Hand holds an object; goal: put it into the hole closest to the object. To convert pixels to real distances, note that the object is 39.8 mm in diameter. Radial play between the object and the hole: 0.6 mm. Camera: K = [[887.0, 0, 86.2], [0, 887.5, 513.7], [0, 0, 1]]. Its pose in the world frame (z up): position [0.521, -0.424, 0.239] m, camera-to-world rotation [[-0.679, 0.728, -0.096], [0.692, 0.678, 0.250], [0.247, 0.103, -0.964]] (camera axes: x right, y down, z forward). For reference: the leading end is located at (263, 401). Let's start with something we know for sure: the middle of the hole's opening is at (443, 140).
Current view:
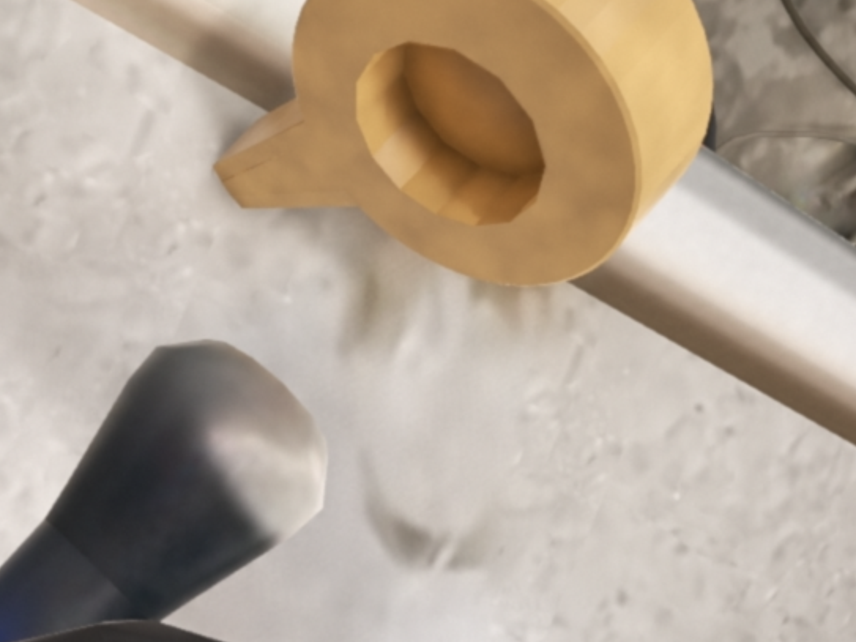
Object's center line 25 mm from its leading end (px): (162, 503)
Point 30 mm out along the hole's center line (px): (339, 252)
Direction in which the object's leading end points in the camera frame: [0.70, -0.71, 0.06]
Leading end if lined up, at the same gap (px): (221, 379)
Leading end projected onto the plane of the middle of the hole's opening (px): (493, 151)

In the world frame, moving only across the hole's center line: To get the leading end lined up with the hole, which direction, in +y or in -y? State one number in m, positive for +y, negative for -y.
-0.0059

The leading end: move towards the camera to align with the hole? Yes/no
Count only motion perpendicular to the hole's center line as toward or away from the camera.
No

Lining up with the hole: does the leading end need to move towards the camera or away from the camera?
Away

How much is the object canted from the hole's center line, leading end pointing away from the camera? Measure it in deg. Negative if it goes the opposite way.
-2

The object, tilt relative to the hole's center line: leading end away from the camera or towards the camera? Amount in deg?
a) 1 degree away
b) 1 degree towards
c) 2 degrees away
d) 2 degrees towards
d

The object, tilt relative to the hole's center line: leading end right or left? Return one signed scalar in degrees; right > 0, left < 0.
+2

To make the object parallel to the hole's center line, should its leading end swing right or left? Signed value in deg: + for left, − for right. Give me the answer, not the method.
+2

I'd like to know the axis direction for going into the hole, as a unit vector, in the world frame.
[-1.00, 0.00, 0.00]

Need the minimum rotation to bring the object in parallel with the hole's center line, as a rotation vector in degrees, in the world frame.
[0, -2, 1]

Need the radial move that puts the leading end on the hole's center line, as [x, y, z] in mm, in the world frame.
[0.0, -5.9, -8.5]
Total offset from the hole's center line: 0.0103 m
